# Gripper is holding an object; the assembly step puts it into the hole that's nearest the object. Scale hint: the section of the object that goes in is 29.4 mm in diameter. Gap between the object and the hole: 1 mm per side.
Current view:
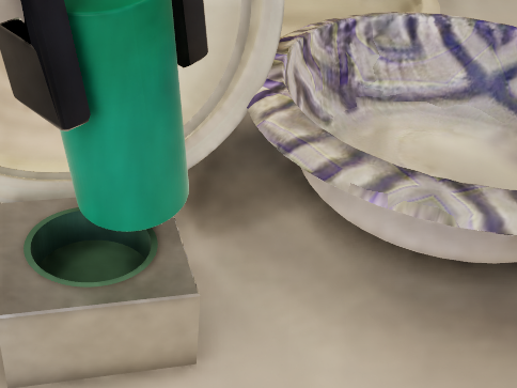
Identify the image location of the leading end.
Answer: (133, 193)
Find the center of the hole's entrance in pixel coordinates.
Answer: (91, 243)
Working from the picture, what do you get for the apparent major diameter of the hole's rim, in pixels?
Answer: 121
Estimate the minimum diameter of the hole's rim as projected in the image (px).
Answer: 72
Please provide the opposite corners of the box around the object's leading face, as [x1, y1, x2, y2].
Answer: [77, 157, 189, 232]
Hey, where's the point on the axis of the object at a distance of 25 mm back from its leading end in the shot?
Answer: (120, 114)
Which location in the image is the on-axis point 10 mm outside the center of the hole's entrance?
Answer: (89, 212)
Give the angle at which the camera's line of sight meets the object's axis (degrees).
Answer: 49
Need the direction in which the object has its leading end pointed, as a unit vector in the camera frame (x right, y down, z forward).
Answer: [0.04, 0.69, 0.73]
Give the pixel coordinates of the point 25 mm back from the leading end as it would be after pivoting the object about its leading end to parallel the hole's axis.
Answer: (132, 106)
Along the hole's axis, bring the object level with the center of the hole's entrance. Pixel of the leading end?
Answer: (133, 229)
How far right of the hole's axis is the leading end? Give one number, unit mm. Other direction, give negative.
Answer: 11.4
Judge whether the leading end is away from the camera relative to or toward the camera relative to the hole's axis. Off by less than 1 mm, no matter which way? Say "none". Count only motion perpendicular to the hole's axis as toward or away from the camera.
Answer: away
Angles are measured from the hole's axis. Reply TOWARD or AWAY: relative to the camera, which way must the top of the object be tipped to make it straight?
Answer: AWAY
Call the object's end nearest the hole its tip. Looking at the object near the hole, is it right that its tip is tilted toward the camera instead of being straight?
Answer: No
